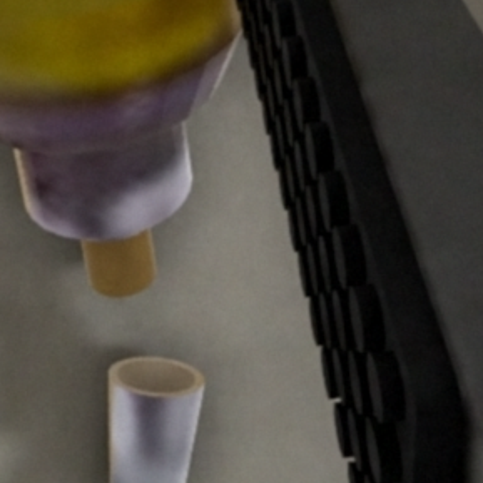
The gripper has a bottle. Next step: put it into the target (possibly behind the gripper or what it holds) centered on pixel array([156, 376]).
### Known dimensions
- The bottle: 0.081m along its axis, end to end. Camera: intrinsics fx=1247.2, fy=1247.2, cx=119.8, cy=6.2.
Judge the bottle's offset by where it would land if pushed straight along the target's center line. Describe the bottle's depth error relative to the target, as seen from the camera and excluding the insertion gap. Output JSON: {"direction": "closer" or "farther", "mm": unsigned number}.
{"direction": "closer", "mm": 2}
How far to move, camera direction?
2 mm away from the camera.
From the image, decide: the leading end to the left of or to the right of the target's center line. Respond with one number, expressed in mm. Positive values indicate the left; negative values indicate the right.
5
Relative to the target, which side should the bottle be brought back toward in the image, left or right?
Right
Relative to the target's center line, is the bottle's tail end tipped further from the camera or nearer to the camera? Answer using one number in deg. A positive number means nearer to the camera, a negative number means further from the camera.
22
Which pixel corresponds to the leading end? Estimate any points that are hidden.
(122, 274)
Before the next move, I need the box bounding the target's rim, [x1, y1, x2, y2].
[117, 360, 195, 393]
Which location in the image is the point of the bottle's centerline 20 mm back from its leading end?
(97, 119)
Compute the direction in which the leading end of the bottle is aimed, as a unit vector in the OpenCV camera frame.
[0.13, 0.88, 0.46]
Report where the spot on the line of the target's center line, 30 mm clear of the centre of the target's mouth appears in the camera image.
(179, 110)
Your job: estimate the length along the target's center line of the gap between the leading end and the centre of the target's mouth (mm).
12
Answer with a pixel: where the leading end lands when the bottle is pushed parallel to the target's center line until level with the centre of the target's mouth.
(113, 380)
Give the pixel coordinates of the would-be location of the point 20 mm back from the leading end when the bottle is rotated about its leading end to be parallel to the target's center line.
(137, 92)
